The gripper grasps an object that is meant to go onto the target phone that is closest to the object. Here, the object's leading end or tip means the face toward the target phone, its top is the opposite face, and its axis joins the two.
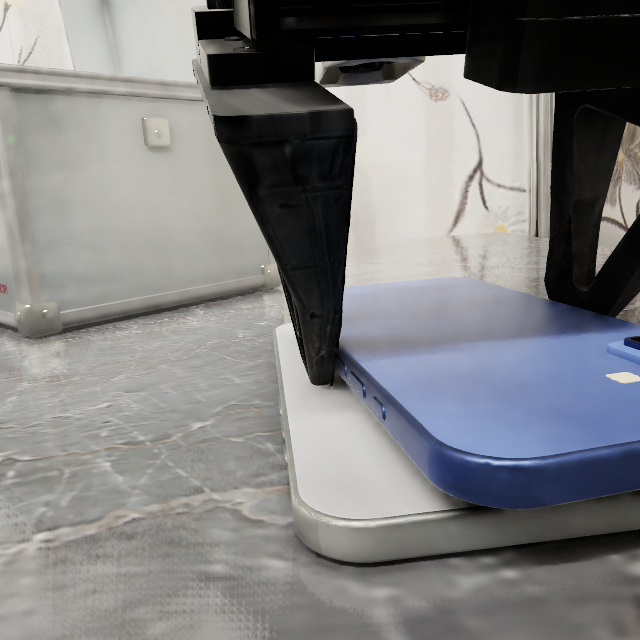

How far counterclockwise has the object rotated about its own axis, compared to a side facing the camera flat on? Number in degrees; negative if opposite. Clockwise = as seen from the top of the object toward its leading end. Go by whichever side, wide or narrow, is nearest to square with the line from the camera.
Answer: 26
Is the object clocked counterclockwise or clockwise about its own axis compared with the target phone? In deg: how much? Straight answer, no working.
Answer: 6 deg counterclockwise
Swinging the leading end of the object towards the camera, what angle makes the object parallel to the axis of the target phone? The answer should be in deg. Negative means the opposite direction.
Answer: 0
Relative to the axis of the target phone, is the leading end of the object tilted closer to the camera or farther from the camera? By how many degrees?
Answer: 0 deg
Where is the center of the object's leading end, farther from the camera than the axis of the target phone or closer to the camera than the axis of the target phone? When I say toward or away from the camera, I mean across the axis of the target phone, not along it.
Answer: Closer
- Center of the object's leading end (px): x=464, y=350
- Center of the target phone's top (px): x=408, y=366
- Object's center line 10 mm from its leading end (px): x=463, y=313
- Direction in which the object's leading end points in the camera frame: [0.06, 0.97, 0.22]
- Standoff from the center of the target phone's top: 0.58 cm
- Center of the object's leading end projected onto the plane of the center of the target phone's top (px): x=464, y=372
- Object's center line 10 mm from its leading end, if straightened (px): x=463, y=313
